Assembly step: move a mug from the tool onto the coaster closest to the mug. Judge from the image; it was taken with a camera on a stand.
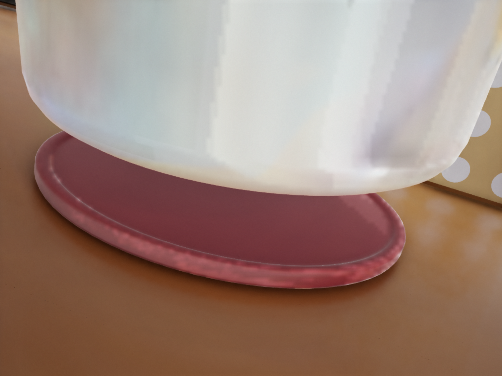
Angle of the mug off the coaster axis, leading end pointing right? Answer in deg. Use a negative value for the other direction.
5

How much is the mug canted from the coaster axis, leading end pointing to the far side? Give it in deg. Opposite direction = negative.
7

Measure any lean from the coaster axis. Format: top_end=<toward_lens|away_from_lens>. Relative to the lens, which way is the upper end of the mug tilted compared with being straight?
top_end=toward_lens

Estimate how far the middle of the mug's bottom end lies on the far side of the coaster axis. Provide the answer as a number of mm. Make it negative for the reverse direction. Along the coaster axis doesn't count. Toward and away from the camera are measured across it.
-7

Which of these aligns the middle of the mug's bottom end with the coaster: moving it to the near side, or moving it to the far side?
Far side

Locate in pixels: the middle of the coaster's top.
[231, 173]

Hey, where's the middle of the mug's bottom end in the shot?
[248, 108]

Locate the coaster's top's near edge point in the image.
[209, 261]

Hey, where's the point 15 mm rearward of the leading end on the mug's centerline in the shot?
[259, 39]

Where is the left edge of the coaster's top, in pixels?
[55, 131]

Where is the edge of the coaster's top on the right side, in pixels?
[399, 213]

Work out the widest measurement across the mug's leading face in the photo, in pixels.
413 px

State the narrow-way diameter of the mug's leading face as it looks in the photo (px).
127 px

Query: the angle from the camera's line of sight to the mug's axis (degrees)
74°

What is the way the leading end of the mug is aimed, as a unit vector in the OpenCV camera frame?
[-0.15, 0.88, 0.45]

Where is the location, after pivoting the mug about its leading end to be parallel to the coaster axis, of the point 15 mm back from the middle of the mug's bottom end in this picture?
[265, 40]

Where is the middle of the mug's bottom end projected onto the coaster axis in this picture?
[247, 103]

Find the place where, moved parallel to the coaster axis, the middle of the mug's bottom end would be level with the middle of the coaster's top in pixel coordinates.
[231, 182]
